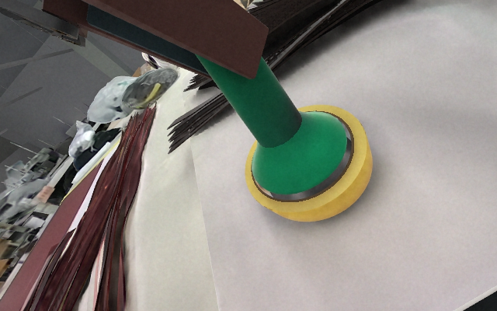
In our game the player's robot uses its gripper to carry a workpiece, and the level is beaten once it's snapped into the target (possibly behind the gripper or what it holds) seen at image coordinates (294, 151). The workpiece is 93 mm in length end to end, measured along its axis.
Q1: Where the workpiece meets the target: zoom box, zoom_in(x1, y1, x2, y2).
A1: zoom_in(180, 30, 430, 280)
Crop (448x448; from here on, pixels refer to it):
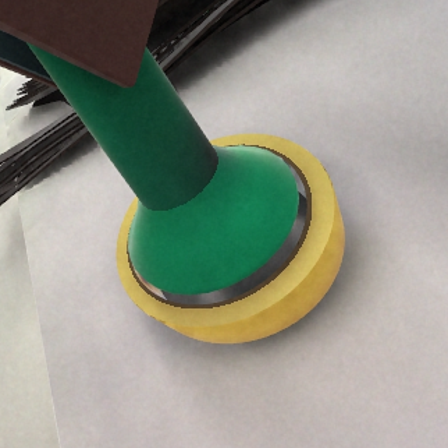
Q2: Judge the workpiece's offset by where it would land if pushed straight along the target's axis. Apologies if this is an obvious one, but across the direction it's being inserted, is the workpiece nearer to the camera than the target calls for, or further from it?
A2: nearer
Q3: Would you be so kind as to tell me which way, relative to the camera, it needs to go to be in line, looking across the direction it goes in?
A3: Away from the camera
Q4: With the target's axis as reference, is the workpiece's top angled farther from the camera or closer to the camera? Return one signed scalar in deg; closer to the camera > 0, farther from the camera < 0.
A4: -2
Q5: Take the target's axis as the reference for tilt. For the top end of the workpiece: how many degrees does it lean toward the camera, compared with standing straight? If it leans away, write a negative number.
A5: -2°
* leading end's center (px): (204, 215)
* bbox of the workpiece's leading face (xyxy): [131, 151, 298, 294]
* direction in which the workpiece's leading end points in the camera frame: [0.57, 0.57, 0.59]
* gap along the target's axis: 5.7 mm
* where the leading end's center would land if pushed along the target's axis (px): (210, 223)
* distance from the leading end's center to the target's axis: 4.6 mm
